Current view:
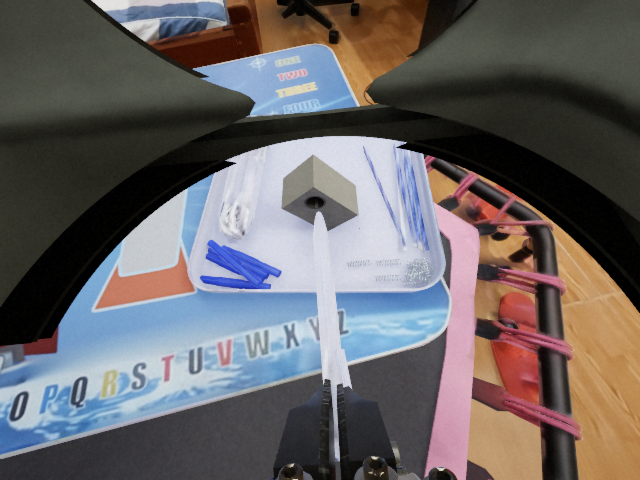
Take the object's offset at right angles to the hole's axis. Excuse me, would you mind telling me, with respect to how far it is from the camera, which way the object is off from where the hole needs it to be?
Too near the camera

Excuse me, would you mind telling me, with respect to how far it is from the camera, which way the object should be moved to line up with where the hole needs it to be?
Farther from the camera

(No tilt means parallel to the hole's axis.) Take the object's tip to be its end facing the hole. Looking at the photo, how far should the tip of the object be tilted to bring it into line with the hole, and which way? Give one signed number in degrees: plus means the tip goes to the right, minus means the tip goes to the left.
3°

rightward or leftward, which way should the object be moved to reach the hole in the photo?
leftward

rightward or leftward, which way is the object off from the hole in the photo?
rightward

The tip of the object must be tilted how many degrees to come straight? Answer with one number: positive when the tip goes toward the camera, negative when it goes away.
+6°
